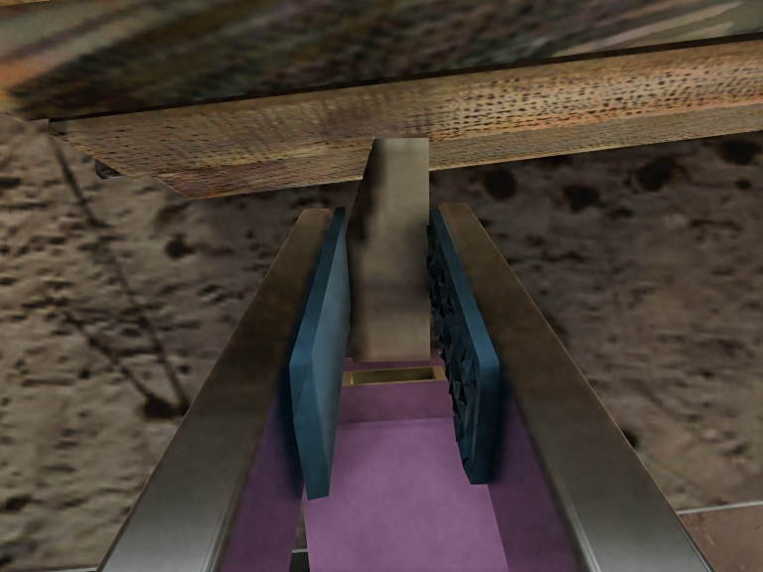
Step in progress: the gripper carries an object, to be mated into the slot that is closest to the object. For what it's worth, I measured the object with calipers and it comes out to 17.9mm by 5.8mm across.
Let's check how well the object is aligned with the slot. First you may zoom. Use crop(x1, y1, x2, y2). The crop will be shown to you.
crop(160, 90, 540, 470)
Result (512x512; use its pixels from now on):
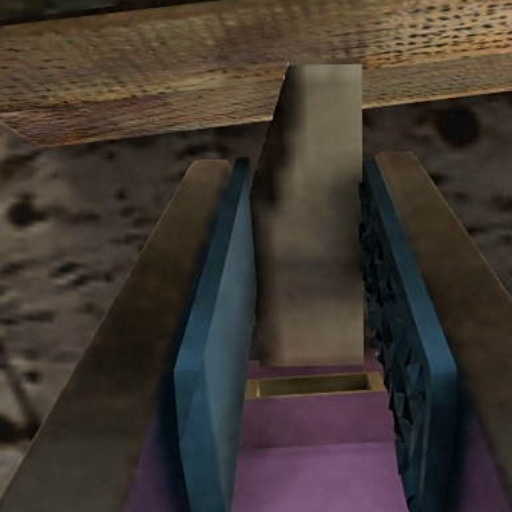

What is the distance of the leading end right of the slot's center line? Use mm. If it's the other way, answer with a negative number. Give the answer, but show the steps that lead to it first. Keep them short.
Leading end at x=311, y=356, slot at x=313, y=384
Gap along the axis ≈ 5.1 mm
Pushed straight in, it lands at x=312, y=383
Its miss has a component of 0.2 px left
Scale that way ≈ 5.65 px/mm
Offset = 0.2 / 5.65 = 0.0 mm
=> 0.0

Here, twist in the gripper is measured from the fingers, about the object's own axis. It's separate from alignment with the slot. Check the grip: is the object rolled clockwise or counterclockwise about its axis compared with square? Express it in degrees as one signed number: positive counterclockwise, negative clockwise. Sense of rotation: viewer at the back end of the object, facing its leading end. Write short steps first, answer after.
Across its leading end, its midline runs from x=260, y=357 to x=362, y=354
Square in the fingers, that would run from x=260, y=358 to x=362, y=354
So it's rolled about 1° clockwise
=> -1

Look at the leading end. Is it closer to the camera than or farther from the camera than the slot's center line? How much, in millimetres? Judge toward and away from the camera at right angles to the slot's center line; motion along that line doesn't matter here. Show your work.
Leading end at x=311, y=356, slot at x=313, y=384
Gap along the axis ≈ 5.1 mm
Pushed straight in, it lands at x=312, y=383
Its miss has a component of 1.6 px farther from the camera
Scale that way ≈ 2.13 px/mm
Offset = 1.6 / 2.13 = 0.8 mm
=> Farther, 0.8 mm

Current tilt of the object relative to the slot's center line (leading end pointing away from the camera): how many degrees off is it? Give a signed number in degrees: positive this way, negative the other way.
17

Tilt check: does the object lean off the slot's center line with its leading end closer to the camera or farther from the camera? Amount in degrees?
Farther, 17°

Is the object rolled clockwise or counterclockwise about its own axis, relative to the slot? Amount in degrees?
Clockwise, 2°

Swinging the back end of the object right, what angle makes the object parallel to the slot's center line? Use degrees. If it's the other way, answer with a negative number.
-1

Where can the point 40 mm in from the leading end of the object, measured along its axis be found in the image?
x=301, y=129

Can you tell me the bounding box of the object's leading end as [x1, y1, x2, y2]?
[259, 344, 363, 367]

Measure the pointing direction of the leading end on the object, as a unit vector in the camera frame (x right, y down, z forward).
[0.05, 0.89, 0.46]

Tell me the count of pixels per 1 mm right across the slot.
5.7

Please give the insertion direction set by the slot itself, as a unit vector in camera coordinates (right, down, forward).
[0.07, 0.98, 0.17]

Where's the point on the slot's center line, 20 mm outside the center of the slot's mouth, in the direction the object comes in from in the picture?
x=306, y=273

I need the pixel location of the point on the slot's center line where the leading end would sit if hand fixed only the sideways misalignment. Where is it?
x=311, y=357
